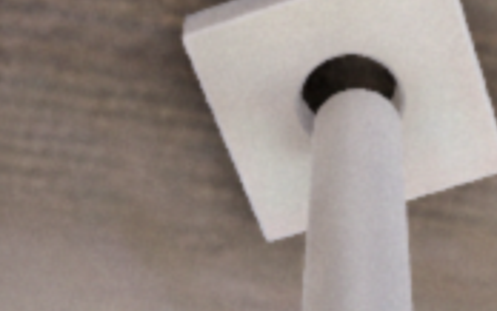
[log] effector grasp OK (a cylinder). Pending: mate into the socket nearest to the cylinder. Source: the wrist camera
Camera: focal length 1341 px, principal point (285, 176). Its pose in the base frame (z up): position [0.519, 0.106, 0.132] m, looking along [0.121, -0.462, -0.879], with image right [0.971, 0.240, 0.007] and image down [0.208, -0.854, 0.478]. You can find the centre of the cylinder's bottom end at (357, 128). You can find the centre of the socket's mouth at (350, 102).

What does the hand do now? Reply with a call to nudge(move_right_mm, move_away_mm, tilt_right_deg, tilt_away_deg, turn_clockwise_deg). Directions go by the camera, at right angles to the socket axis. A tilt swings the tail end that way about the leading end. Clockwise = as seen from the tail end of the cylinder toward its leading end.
nudge(-0.6, -3.3, 2, 0, 0)
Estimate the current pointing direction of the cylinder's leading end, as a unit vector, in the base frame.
[0.04, 0.02, -1.00]
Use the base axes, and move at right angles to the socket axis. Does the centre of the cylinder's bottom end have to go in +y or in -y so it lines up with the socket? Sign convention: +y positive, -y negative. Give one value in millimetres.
3
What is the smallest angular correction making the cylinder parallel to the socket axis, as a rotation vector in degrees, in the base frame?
[-1, 2, 0]
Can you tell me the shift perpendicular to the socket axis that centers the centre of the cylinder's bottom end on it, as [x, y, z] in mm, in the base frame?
[-1.8, 2.9, 0.0]
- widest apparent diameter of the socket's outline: 102 px
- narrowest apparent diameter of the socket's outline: 91 px
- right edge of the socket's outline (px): (401, 96)
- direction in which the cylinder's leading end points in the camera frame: [0.03, -0.49, 0.87]
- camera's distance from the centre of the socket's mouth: 22.9 cm
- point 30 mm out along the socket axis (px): (360, 187)
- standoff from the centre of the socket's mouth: 3 mm
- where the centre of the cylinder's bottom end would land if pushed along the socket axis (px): (356, 119)
